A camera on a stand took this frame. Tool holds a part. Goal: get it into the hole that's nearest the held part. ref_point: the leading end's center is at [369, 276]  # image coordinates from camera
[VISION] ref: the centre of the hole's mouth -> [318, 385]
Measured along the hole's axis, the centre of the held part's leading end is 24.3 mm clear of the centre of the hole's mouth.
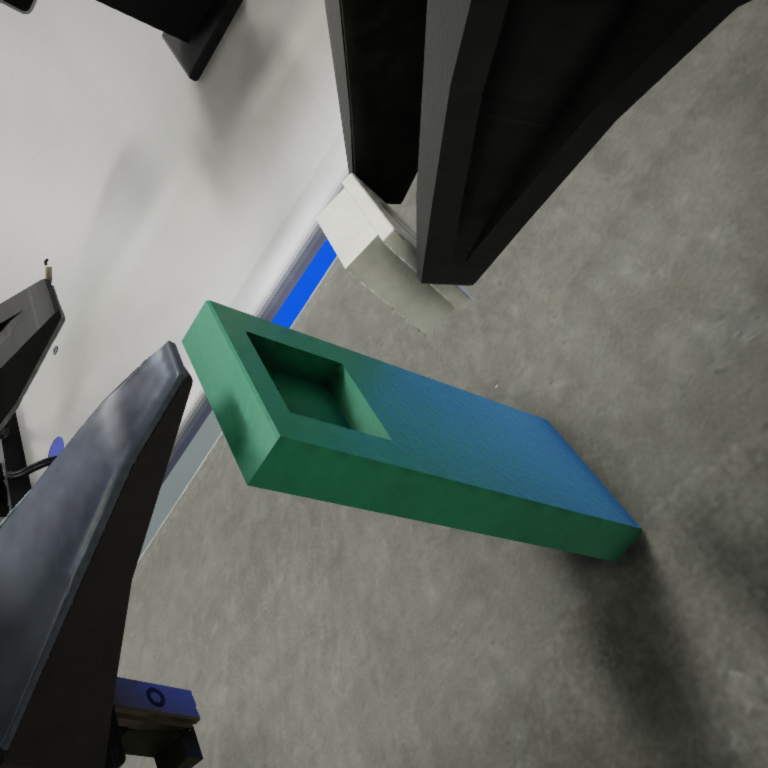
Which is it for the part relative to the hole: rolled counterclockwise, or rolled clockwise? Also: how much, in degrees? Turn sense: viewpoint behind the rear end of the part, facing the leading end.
10 degrees clockwise

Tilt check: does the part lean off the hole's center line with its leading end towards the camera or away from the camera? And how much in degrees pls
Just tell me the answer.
7 degrees towards

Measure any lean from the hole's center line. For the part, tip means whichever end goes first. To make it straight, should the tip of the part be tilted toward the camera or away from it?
The tip should be tilted 7° away from the camera.

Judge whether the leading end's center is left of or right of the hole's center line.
Left

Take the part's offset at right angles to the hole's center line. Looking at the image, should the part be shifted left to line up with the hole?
No

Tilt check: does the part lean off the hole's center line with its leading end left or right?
Left

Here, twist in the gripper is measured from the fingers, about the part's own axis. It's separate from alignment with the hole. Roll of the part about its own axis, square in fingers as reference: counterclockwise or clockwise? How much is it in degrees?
7 degrees clockwise

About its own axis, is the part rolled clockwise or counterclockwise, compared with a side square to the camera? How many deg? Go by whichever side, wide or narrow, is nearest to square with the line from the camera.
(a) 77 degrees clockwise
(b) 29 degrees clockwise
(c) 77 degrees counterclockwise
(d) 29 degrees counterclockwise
d
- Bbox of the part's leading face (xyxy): [314, 218, 426, 337]
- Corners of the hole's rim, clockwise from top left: [245, 330], [341, 363], [392, 440], [289, 412]
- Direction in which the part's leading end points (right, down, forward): [-0.69, 0.69, 0.21]
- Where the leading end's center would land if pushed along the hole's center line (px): [302, 377]
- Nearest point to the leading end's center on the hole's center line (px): [385, 286]
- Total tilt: 12 degrees
